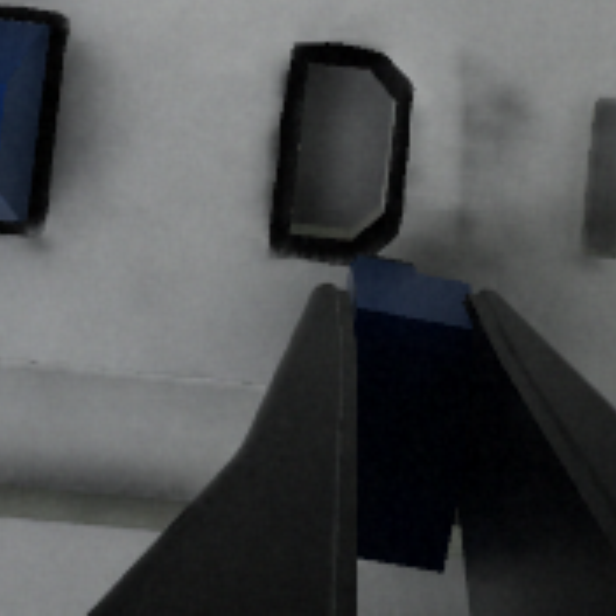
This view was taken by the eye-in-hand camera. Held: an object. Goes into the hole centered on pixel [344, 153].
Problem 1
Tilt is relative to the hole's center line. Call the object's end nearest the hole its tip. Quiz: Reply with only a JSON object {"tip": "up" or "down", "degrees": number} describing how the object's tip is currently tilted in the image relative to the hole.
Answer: {"tip": "up", "degrees": 4.4}

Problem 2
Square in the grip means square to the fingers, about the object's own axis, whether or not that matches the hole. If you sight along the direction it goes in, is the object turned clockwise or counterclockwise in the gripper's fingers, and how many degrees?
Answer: Clockwise, 8.1 degrees

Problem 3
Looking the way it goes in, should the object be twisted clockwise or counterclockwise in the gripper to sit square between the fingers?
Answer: It should be twisted counterclockwise in the gripper.

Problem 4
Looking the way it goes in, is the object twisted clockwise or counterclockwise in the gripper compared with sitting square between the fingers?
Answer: It's twisted clockwise in the gripper.

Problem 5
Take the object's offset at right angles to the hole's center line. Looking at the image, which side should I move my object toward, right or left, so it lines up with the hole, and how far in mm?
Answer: Left, 3.8 mm

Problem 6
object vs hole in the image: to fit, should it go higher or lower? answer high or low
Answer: high

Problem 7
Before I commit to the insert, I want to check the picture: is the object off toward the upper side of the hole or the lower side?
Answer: It's off toward the lower side in the picture.

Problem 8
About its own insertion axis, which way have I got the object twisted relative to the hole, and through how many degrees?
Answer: Clockwise, through 5.3 degrees.
